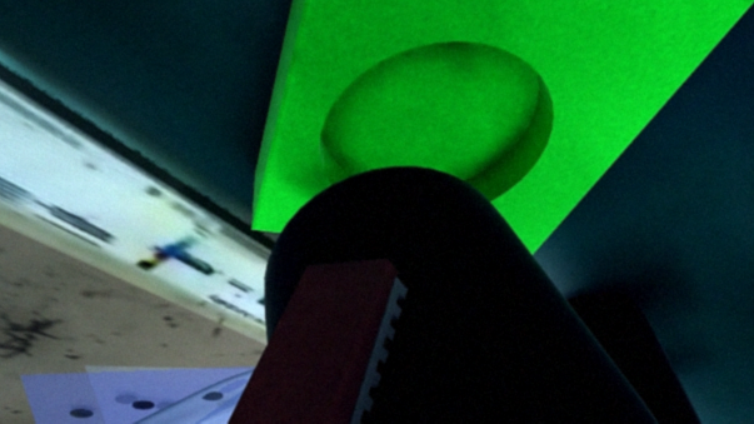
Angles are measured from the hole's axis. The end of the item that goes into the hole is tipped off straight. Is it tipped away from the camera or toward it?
away

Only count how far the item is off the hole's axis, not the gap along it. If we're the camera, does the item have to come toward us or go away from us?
toward us

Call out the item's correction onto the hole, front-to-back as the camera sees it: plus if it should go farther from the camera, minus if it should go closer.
-14 mm

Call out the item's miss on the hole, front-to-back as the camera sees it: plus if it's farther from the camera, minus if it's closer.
+14 mm

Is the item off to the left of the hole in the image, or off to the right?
It's off to the left.

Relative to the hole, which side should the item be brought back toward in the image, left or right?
Right

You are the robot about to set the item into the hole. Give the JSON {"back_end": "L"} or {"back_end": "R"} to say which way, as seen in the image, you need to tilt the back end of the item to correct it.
{"back_end": "L"}

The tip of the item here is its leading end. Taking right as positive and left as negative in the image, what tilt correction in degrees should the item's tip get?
10°
